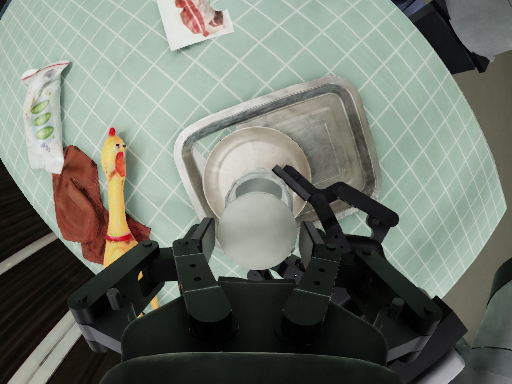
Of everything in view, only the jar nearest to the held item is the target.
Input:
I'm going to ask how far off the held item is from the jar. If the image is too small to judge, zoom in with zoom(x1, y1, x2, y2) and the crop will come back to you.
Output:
zoom(190, 140, 350, 300)
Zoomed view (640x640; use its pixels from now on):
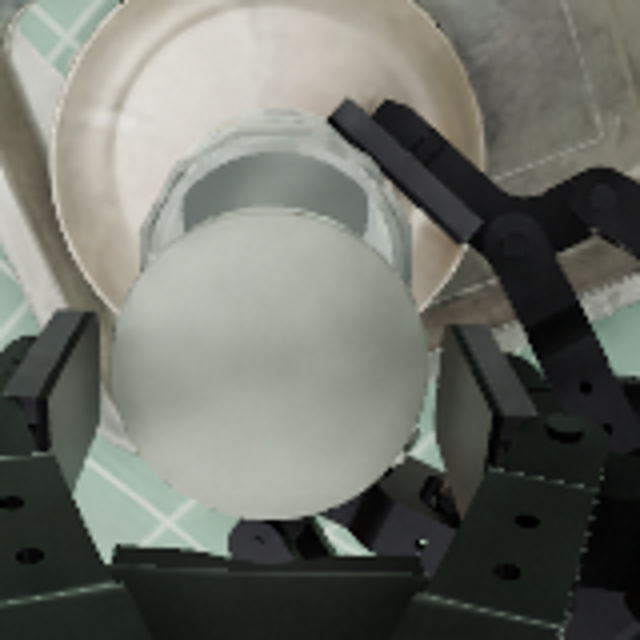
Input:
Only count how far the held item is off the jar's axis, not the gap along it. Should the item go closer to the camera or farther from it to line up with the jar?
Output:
Closer
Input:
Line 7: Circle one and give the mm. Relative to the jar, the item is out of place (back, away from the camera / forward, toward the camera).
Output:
Back, away from the camera, 15.4 mm
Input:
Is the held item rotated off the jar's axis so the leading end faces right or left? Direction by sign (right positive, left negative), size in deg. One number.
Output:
0
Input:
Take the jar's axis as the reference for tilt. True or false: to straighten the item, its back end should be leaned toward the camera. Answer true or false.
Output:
false
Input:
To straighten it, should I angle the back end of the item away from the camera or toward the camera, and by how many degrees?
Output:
Away from the camera, 11 degrees
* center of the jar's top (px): (276, 267)
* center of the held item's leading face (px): (279, 363)
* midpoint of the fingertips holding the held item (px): (269, 376)
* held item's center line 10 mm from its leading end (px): (279, 376)
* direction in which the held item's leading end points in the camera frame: [0.01, -0.05, 1.00]
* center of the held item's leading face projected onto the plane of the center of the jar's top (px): (278, 347)
